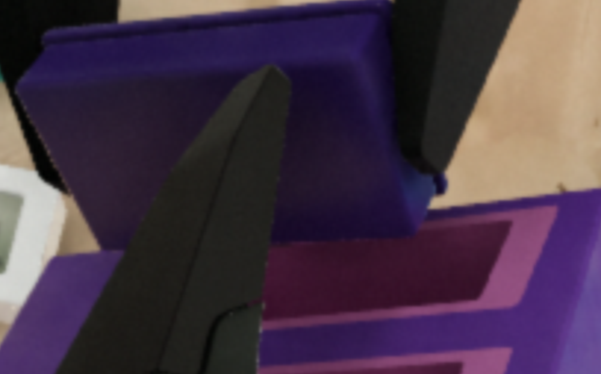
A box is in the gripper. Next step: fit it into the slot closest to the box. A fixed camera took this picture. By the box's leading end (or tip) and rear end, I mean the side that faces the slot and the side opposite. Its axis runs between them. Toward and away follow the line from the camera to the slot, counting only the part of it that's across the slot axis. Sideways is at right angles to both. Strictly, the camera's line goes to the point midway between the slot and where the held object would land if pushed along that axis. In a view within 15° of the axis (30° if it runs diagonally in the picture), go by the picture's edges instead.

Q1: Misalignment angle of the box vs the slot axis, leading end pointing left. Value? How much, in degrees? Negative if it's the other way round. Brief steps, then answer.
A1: Leading end at [271, 224]
30 mm back along its center line: [198, 53]
If it were straight, that would be at [172, 68]
The difference has a component of 30.3 px right
At about 6.92 px/mm, that's 30.3 / 6.92 = 4.4 mm
Its rear end leans asin(4.4 / 30) = 8° that way, so its leading end points left
Answer: 8

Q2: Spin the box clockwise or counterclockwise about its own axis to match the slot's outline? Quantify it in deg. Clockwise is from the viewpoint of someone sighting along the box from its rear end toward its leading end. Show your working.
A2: Across its leading end, its midline runs from [116, 231] to [437, 215]
Matched to the slot, that would run from [119, 228] to [435, 219]
So it's rolled about 2° counterclockwise
Answer: clockwise, 2 degrees

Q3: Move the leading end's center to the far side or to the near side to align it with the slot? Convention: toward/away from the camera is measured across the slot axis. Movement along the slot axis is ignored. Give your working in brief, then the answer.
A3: Leading end at [271, 224], slot at [333, 276]
Gap along the axis ≈ 10.8 mm
Pushed straight in, it lands at [302, 273]
Its miss has a component of 19.1 px to the far side
Scale that way ≈ 3.5 px/mm
Offset = 19.1 / 3.5 = 5.5 mm
Answer: near side

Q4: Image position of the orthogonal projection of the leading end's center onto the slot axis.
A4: [302, 226]
